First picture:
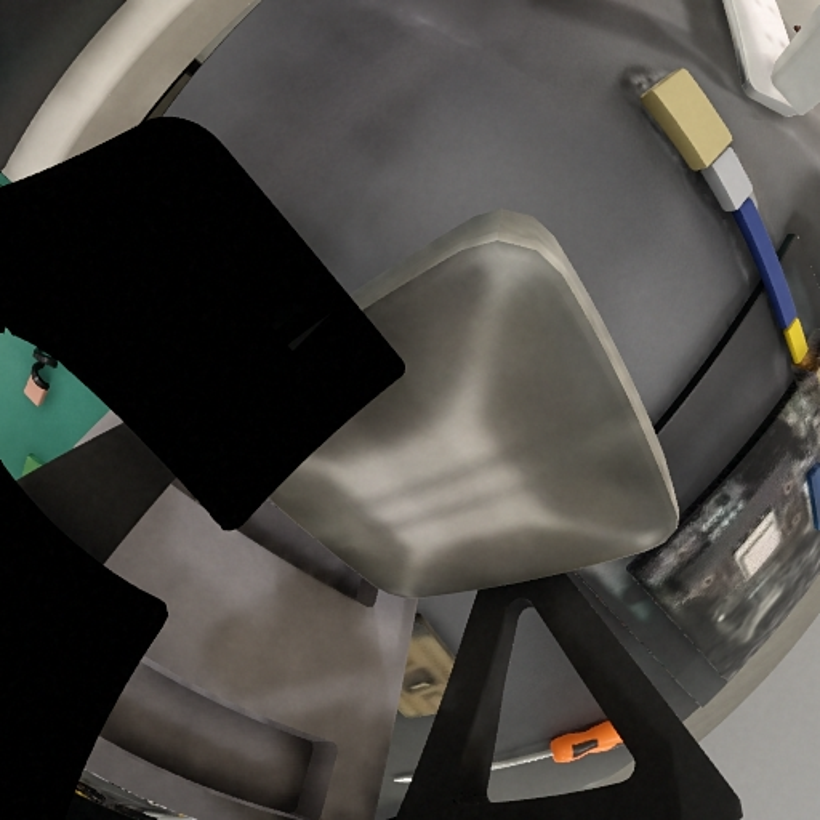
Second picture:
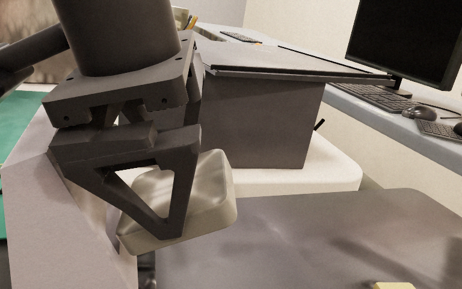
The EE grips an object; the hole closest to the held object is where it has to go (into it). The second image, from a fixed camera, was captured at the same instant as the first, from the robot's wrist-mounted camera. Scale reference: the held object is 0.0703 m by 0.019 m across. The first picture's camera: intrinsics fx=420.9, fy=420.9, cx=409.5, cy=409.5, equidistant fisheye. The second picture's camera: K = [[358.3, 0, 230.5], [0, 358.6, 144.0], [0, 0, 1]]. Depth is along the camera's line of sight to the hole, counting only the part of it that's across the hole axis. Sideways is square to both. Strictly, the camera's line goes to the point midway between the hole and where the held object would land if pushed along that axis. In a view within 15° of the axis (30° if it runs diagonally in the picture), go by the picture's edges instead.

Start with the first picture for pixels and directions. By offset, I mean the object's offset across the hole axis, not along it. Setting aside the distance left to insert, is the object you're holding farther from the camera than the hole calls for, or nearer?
Farther
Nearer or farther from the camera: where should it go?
nearer
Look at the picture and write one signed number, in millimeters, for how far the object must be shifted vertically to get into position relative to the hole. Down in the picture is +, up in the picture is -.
-5.7 mm
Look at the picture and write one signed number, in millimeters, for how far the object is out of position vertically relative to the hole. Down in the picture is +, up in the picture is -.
+5.7 mm
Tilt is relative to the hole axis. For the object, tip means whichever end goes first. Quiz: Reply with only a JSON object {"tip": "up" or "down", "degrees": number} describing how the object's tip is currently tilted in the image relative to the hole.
{"tip": "up", "degrees": 15}
